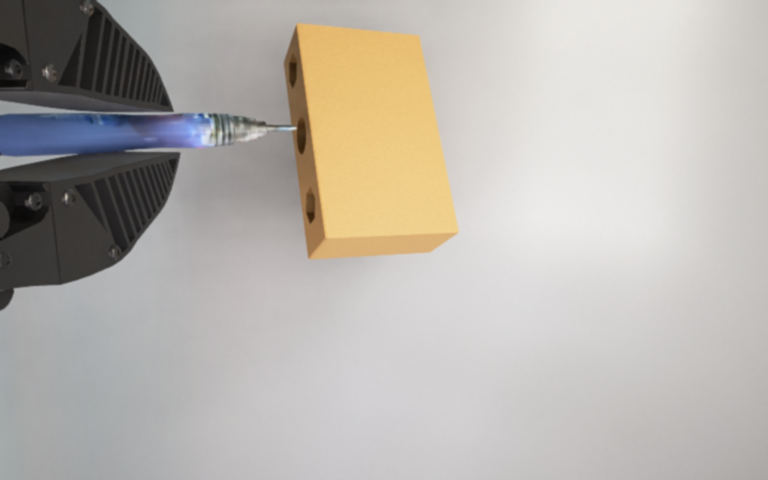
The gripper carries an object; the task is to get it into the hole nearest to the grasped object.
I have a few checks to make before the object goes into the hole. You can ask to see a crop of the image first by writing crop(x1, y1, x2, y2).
crop(160, 20, 370, 230)
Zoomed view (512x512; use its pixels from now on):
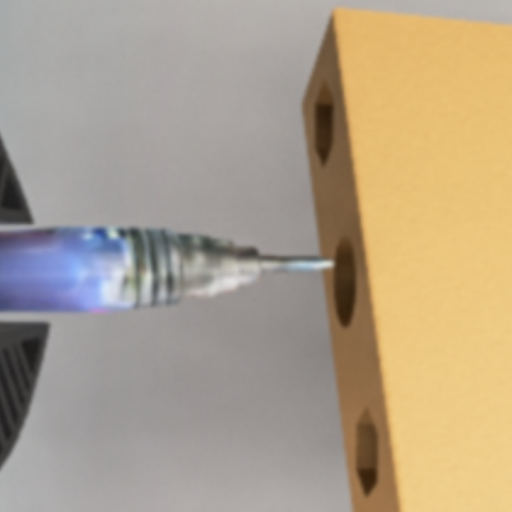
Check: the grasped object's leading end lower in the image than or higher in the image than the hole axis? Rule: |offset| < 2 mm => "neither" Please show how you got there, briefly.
Leading end at [333, 263], hole at [344, 282]
Gap along the axis ≈ 3.4 mm
Pushed straight in, it lands at [357, 263]
Its miss has a component of 18.7 px toward the top of the picture
Scale that way ≈ 6.99 px/mm
Offset = 18.7 / 6.99 = 2.7 mm
=> higher
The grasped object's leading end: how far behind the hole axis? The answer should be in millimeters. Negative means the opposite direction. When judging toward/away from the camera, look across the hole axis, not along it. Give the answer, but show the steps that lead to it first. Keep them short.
Leading end at [333, 263], hole at [344, 282]
Gap along the axis ≈ 3.4 mm
Pushed straight in, it lands at [357, 263]
Its miss has a component of 12.6 px toward the viewer
Scale that way ≈ 1.74 px/mm
Offset = 12.6 / 1.74 = 7.2 mm
=> -7.2
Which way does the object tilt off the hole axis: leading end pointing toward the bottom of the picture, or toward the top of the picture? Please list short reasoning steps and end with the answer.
Leading end at [333, 263]
30 mm back along its center line: [115, 268]
If it were straight, that would be at [113, 256]
The difference has a component of 12.2 px toward the bottom of the picture
At about 7.63 px/mm, that's 12.2 / 7.63 = 1.6 mm
Its tail end leans asin(1.6 / 30) = 3° that way, so its leading end points toward the top of the picture
=> up
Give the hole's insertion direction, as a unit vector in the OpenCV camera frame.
[0.92, -0.04, 0.38]
